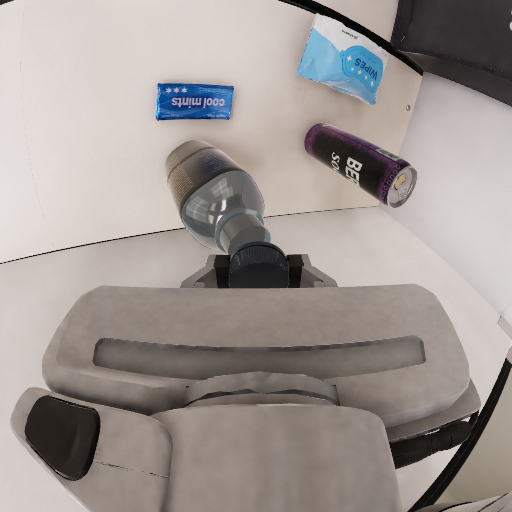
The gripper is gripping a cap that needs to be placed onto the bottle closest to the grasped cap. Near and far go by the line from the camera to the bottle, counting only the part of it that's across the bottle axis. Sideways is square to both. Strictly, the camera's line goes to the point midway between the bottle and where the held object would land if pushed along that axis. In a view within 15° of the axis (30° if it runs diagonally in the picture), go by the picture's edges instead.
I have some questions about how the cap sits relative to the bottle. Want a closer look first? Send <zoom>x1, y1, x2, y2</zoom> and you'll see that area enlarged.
<zoom>200, 190, 300, 290</zoom>
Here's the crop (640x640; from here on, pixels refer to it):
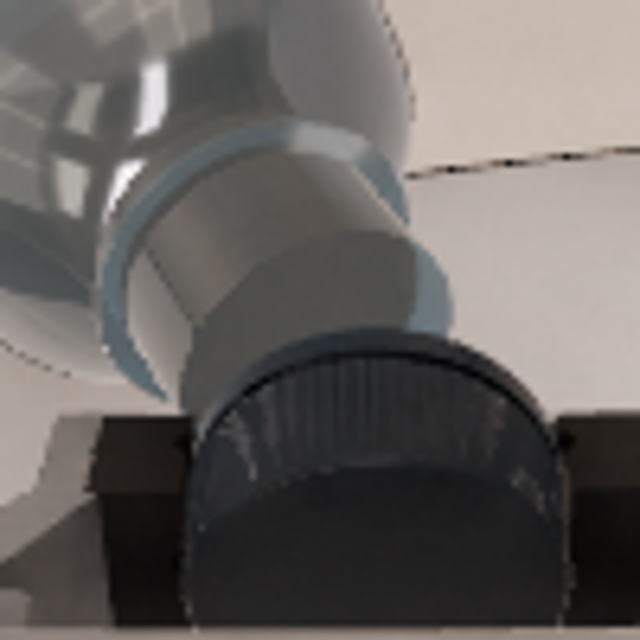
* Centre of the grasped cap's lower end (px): [375, 477]
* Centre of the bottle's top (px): [320, 358]
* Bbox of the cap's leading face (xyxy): [192, 327, 558, 605]
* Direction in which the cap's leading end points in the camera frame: [0.00, -0.63, 0.77]
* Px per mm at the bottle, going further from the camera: 6.3
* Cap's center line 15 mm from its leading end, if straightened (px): [443, 572]
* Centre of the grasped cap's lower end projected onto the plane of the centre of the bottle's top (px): [326, 407]
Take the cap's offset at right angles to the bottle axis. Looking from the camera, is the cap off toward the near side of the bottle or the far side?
Far side
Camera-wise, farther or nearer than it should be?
Farther
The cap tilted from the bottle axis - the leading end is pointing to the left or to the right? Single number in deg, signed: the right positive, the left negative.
22
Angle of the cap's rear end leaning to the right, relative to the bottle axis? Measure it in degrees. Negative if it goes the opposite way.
-22
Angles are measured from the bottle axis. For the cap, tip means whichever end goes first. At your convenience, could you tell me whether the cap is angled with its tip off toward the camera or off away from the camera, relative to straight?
Away
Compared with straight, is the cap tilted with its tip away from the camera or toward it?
It's tilted with its tip away from the camera.
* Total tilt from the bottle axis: 27°
